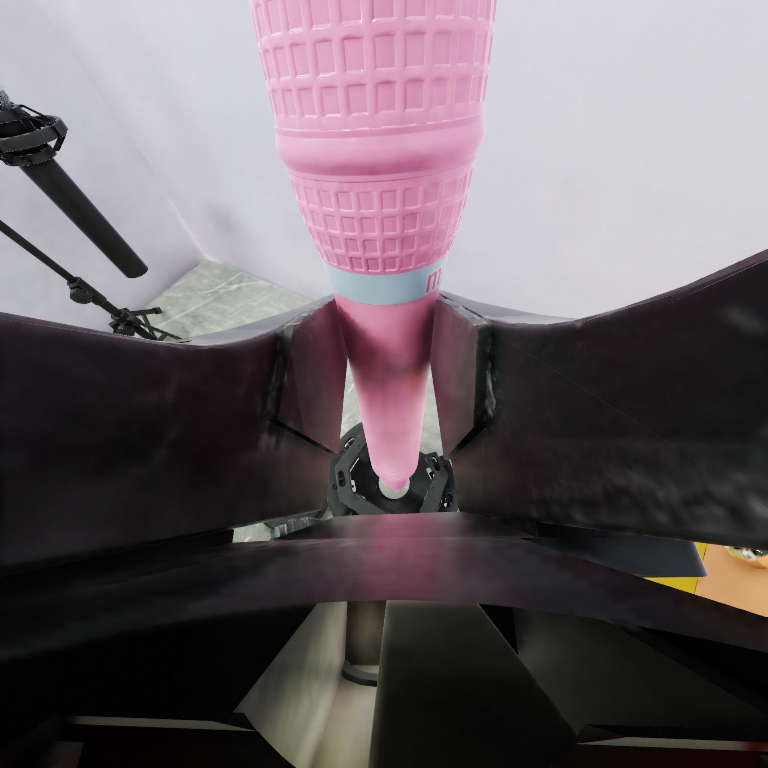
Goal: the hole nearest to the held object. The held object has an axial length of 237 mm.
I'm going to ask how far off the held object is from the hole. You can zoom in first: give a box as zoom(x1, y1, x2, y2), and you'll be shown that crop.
zoom(340, 450, 440, 550)
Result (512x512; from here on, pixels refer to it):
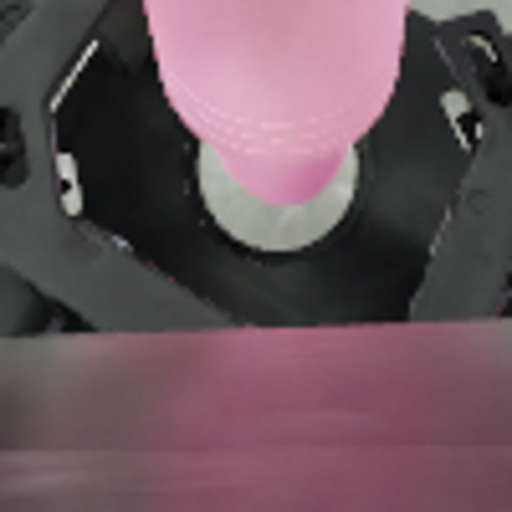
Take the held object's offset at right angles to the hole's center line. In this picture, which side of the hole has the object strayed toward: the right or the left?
It has strayed toward the right.
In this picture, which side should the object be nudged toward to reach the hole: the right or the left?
It should be nudged toward the left.
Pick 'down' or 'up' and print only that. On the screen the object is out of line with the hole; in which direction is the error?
down
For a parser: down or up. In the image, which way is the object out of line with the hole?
down
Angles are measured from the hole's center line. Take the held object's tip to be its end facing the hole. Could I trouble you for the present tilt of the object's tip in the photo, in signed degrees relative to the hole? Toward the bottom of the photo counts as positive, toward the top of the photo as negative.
+14°
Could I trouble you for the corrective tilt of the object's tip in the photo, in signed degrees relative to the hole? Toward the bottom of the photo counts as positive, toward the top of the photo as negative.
-14°
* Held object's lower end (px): [283, 154]
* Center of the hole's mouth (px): [274, 163]
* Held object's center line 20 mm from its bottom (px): [281, 99]
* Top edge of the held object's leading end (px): [282, 101]
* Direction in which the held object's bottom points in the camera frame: [0.05, 0.66, 0.75]
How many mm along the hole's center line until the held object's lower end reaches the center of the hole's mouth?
Can't tell exactly from nearly end-on: probably 9 to 35 mm. A side view would help.
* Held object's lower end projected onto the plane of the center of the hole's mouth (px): [286, 179]
